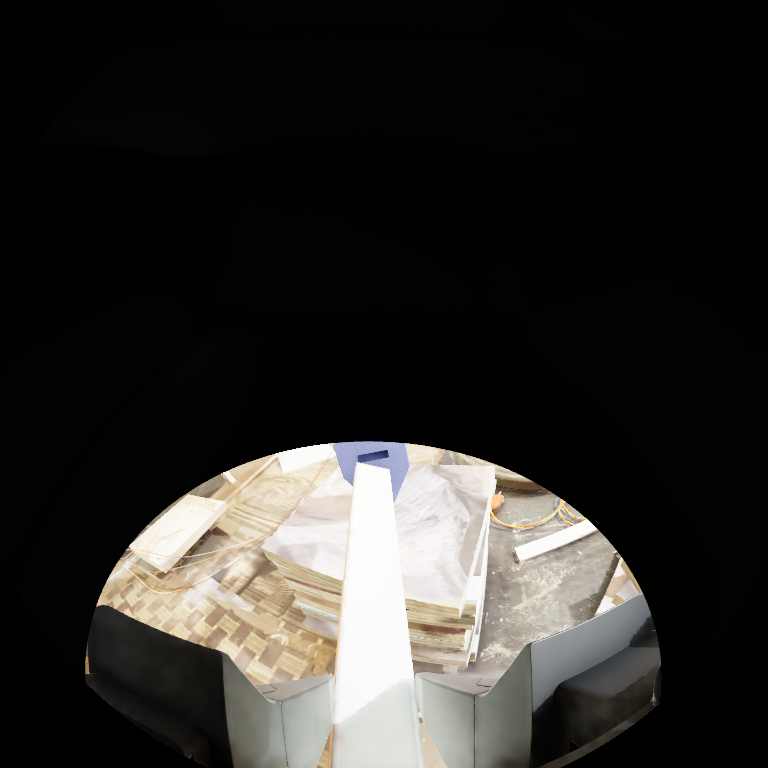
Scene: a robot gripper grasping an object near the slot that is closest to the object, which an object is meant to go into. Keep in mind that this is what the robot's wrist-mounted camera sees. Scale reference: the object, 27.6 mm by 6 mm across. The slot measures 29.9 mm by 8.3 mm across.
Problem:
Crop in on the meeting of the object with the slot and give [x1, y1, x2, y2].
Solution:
[310, 410, 460, 560]
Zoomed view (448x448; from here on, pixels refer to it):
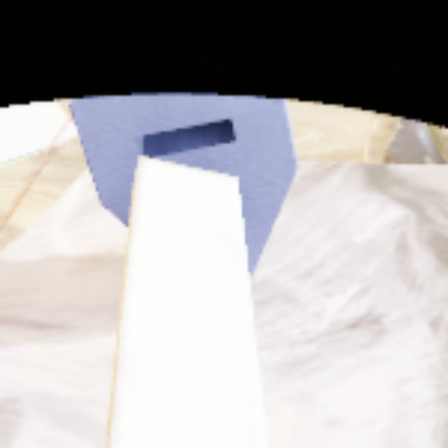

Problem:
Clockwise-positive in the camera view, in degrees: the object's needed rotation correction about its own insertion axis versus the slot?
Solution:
-27°

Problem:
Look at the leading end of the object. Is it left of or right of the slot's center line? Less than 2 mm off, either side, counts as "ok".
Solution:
ok

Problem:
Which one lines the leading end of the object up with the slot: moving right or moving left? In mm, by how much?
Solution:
0.0 mm

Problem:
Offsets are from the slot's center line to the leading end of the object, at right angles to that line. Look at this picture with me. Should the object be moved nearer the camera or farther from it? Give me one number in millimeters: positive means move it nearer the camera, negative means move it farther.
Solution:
-4.1 mm

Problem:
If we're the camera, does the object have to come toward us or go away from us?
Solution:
away from us

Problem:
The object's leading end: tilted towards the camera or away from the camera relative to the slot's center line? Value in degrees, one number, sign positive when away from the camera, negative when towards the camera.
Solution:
4

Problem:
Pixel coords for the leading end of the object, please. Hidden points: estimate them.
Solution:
(186, 175)

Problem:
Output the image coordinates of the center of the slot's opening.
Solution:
(185, 139)

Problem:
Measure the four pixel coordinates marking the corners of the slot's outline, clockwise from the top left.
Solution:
(134, 136), (231, 118), (236, 141), (141, 159)

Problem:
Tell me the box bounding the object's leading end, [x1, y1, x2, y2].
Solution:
[134, 155, 237, 195]

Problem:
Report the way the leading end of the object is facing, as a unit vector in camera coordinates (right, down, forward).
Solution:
[-0.04, -0.20, 0.98]

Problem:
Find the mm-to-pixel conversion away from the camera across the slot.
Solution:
2.8

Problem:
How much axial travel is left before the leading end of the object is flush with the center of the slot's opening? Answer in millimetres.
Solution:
27.4 mm

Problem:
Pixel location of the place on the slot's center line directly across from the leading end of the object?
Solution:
(186, 188)

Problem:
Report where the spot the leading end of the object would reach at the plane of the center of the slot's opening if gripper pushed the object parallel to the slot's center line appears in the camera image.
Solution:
(185, 127)
